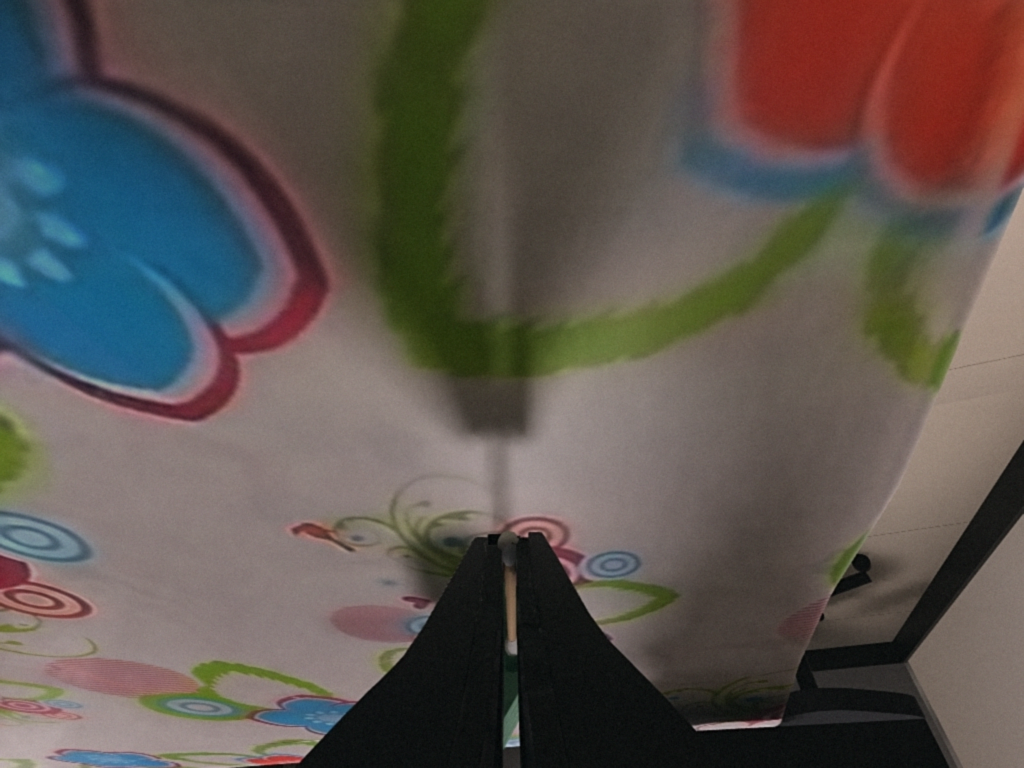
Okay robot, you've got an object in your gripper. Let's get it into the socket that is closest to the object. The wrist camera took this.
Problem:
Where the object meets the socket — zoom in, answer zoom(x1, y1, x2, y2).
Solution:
zoom(470, 590, 570, 690)
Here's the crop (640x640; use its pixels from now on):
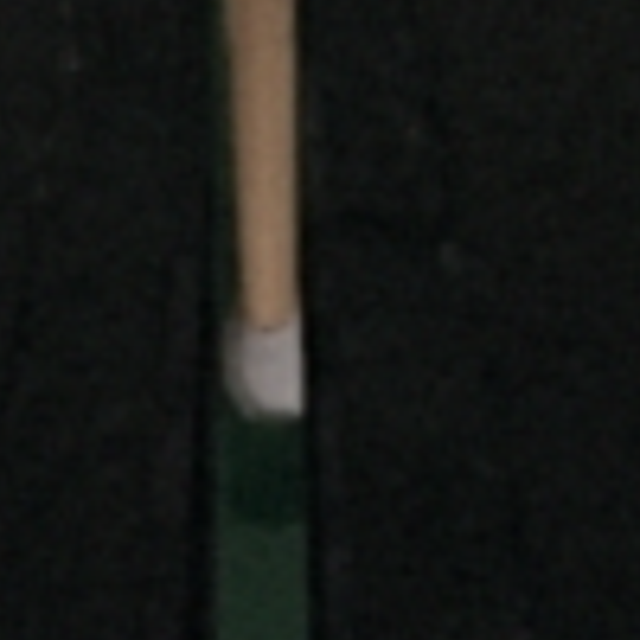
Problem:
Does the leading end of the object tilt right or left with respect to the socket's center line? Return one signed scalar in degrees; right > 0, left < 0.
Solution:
1
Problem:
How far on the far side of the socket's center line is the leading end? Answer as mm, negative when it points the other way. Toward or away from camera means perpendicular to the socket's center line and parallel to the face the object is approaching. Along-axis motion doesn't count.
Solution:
2.4
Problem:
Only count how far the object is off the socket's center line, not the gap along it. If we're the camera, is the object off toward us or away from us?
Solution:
away from us
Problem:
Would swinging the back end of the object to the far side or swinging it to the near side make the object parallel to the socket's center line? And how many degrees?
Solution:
far side, 1 deg
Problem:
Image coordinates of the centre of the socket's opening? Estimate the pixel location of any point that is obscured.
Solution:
(270, 460)
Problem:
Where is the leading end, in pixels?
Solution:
(272, 391)
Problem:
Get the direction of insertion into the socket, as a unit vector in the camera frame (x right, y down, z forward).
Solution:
[-0.01, 0.70, 0.71]
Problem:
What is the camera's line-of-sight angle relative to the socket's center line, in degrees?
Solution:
16 deg
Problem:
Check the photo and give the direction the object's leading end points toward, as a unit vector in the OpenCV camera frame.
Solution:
[0.01, 0.69, 0.73]
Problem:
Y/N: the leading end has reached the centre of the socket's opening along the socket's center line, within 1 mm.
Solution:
yes
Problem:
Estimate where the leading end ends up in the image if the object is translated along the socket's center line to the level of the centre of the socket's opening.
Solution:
(271, 396)
